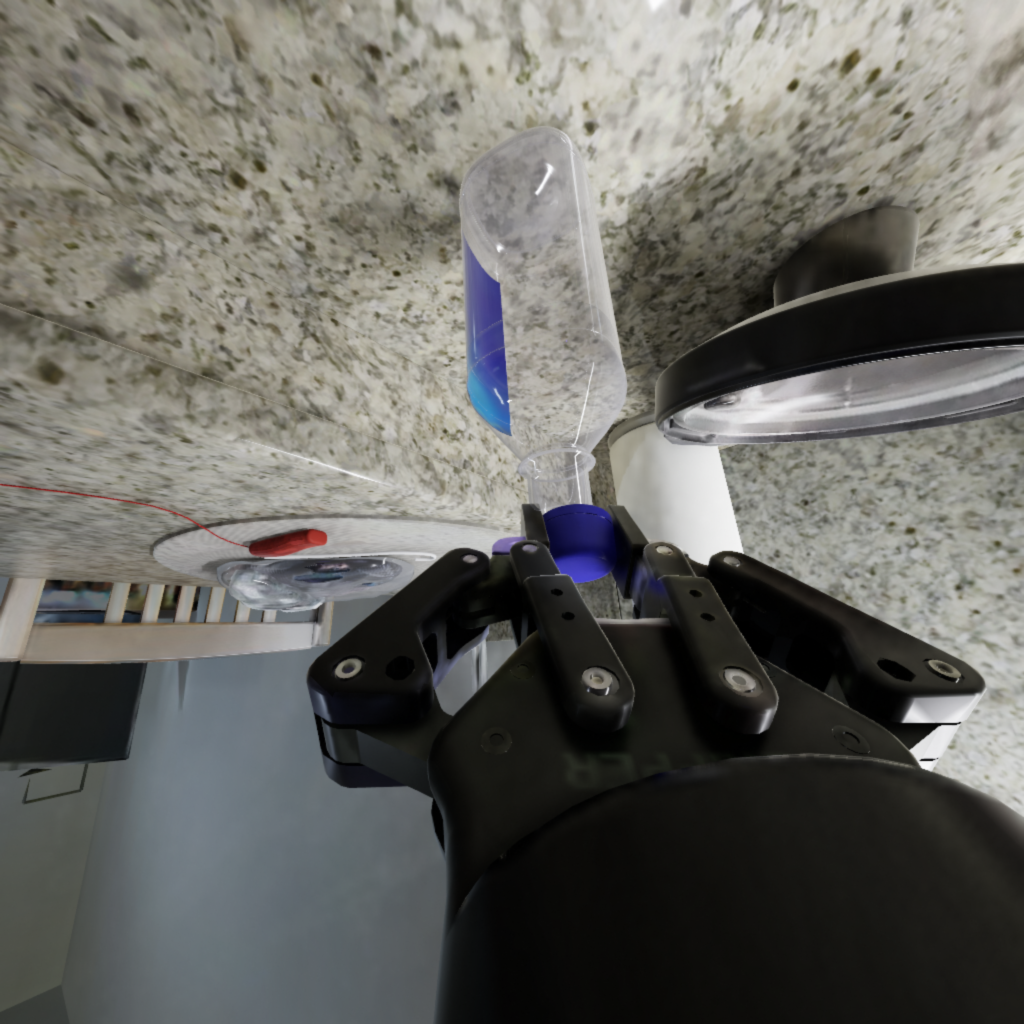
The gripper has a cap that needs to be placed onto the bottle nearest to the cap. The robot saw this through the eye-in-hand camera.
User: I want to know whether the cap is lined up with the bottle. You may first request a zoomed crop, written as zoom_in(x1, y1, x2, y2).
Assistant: zoom_in(500, 430, 670, 600)
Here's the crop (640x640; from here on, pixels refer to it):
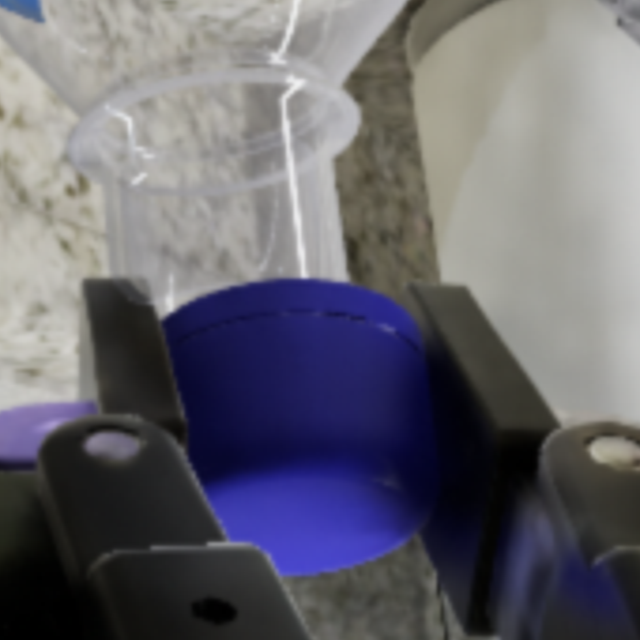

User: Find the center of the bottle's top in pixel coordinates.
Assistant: x=232, y=318

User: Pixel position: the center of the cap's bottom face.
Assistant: x=277, y=356

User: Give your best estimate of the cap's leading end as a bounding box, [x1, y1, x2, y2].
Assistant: [136, 276, 421, 424]

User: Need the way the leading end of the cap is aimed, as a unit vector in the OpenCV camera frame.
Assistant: [0.00, -0.84, 0.55]

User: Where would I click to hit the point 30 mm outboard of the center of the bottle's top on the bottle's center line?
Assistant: x=263, y=601

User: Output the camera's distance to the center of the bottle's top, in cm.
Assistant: 16.6 cm

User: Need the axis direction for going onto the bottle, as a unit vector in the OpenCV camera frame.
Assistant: [-0.07, -0.95, 0.30]

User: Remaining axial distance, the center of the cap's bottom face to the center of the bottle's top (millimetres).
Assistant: 4.7 mm

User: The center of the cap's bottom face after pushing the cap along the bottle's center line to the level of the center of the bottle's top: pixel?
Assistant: x=272, y=314

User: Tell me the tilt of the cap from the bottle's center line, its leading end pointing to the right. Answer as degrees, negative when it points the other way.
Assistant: 1.0

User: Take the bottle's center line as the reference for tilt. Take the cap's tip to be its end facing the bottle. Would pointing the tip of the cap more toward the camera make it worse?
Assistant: No

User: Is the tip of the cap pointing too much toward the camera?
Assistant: No

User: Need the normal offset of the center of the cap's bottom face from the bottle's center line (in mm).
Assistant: 4.4

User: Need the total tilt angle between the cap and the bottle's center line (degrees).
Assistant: 15.9
